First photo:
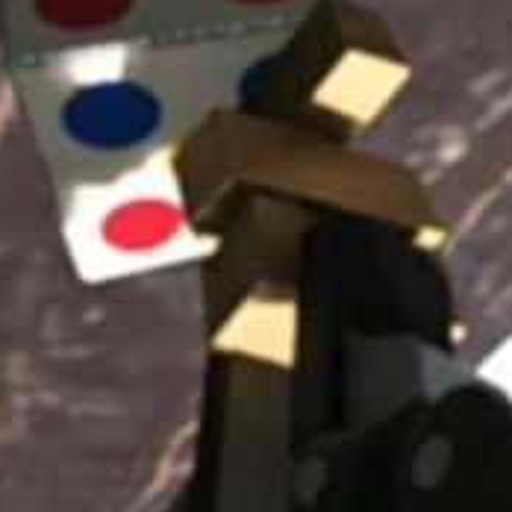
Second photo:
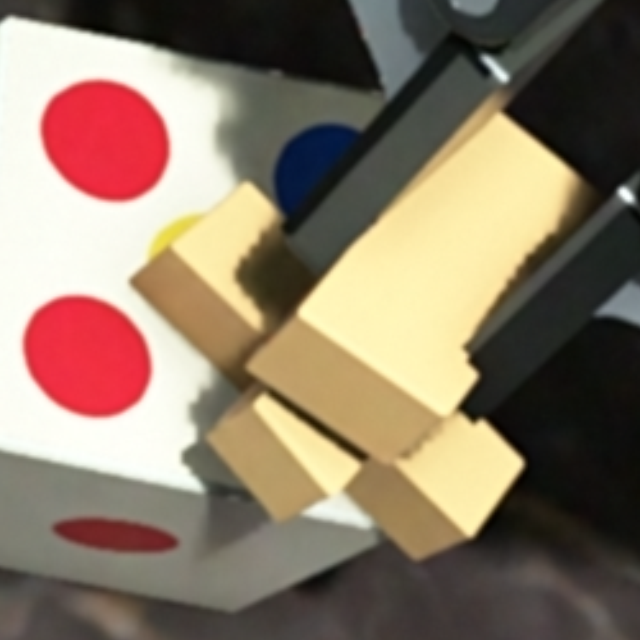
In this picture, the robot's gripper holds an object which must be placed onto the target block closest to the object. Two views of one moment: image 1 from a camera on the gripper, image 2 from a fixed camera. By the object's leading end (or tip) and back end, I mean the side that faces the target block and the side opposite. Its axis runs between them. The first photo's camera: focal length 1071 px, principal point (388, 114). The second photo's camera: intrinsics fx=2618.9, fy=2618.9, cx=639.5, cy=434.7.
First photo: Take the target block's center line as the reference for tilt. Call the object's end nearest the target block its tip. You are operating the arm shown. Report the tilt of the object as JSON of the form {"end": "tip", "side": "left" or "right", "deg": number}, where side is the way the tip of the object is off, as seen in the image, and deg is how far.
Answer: {"end": "tip", "side": "right", "deg": 7}
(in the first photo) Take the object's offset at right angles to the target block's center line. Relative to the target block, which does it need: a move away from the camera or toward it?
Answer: toward
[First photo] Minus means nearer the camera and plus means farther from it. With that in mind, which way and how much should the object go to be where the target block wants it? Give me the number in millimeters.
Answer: -2.5 mm
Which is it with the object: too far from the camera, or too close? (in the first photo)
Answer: Too far from the camera, 2.5 mm.
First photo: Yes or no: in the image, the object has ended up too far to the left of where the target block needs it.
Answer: Yes
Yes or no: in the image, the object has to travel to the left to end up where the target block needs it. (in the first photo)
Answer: No
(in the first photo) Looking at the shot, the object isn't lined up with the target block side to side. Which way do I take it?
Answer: Right
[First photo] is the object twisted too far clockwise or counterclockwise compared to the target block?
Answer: counterclockwise
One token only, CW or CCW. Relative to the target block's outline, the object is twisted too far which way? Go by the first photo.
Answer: CCW
